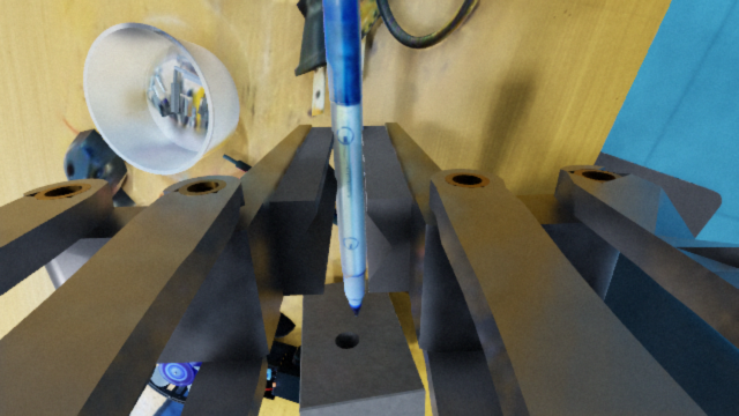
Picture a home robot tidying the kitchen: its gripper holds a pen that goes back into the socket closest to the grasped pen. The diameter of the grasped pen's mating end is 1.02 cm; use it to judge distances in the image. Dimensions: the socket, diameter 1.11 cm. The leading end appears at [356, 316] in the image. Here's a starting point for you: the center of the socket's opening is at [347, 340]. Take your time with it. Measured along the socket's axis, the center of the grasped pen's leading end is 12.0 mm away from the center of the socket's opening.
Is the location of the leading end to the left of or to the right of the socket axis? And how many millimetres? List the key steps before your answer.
Leading end at [356, 316], socket at [347, 340]
Gap along the axis ≈ 12.0 mm
Pushed straight in, it lands at [357, 338]
Its miss has a component of 10.5 px to the right
Scale that way ≈ 2.2 px/mm
Offset = 10.5 / 2.2 = 4.8 mm
Answer: right, 4.8 mm

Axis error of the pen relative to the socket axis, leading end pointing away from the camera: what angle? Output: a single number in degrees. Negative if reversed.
14

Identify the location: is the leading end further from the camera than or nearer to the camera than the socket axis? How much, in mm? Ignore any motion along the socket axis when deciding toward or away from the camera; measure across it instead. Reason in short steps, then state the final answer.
Leading end at [356, 316], socket at [347, 340]
Gap along the axis ≈ 12.0 mm
Pushed straight in, it lands at [357, 338]
Its miss has a component of 1.2 px further from the camera
Scale that way ≈ 1.51 px/mm
Offset = 1.2 / 1.51 = 0.8 mm
Answer: further, 0.8 mm
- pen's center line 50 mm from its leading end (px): [352, 225]
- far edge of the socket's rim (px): [347, 331]
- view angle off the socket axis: 50°
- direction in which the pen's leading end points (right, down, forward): [0.01, 0.84, 0.55]
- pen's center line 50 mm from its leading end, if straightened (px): [351, 210]
